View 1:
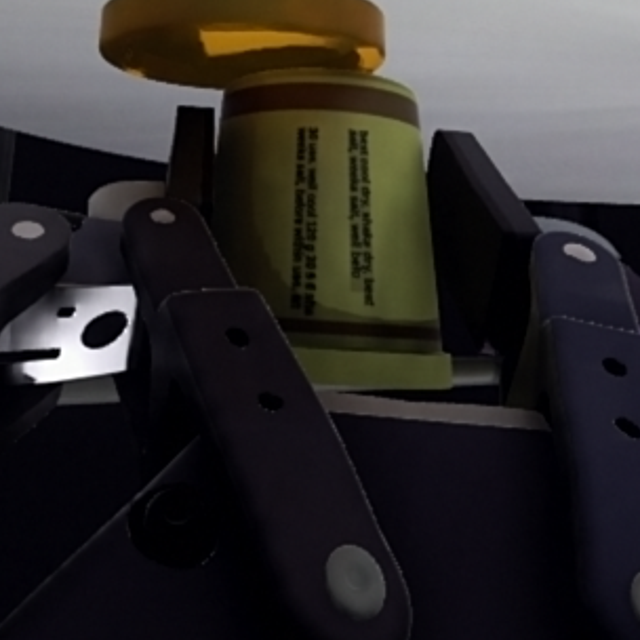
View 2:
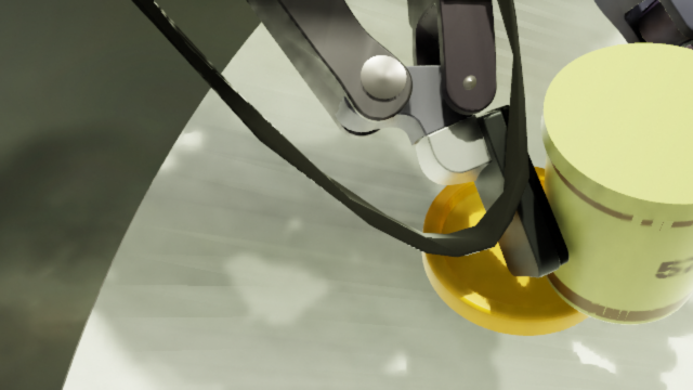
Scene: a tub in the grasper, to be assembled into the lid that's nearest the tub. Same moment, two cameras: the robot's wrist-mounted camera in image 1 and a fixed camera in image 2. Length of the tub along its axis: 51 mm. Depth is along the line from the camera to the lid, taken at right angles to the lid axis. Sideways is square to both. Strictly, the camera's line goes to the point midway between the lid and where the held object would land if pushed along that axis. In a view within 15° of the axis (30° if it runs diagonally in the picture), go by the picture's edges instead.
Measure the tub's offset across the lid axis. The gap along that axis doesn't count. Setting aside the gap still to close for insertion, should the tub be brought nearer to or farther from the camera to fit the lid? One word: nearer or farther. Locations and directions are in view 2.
farther

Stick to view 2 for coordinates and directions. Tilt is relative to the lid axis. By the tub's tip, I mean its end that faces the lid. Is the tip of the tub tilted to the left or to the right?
The tip is tilted to the right.

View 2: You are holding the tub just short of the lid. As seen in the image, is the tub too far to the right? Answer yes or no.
Yes

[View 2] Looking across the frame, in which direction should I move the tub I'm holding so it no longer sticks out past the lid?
To the left.
